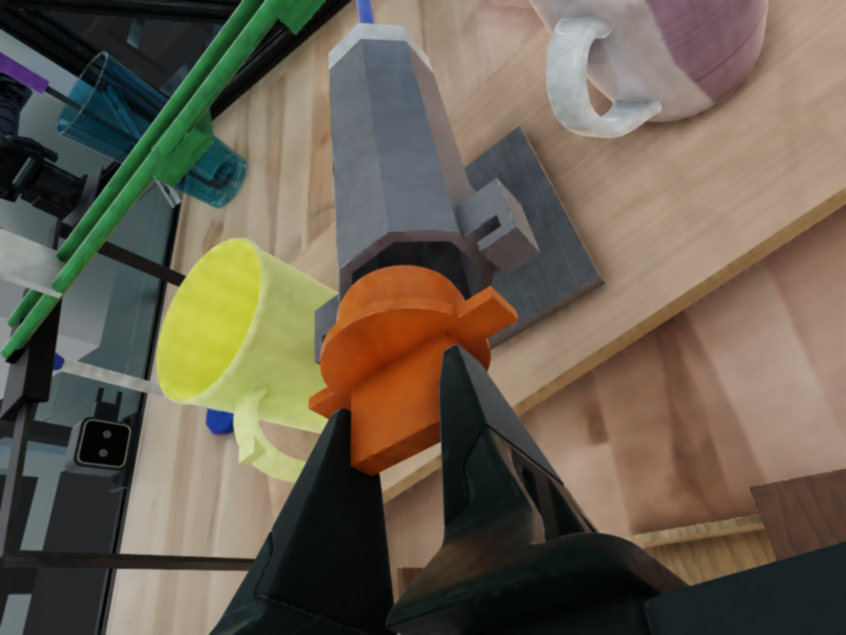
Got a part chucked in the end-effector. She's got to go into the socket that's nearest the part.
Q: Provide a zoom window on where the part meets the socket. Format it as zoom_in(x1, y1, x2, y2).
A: zoom_in(170, 180, 580, 590)
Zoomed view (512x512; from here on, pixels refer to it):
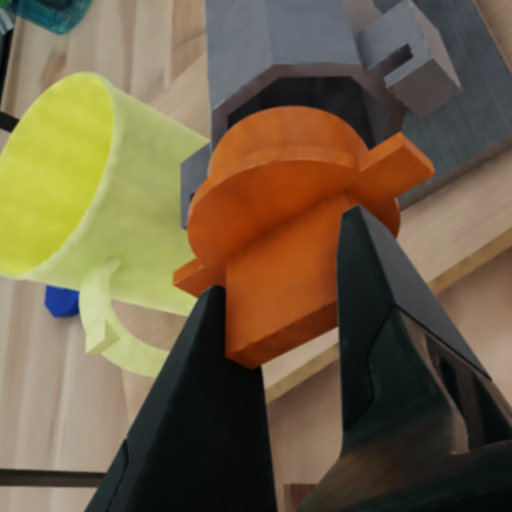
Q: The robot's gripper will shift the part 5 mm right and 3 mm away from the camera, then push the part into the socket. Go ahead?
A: Not yet. Tilt the part's tail end 3 degrees right and 2 degrees away from the camera, pivoting on its leading end. Then make that move, and push it straight in.
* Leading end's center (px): (289, 162)
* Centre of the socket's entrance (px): (307, 138)
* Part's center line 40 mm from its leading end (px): (300, 305)
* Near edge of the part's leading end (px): (279, 104)
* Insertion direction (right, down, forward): [-0.13, -0.74, 0.66]
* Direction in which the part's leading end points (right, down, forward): [-0.08, -0.72, 0.69]
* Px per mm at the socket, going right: 4.0
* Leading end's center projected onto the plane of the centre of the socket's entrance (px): (285, 133)
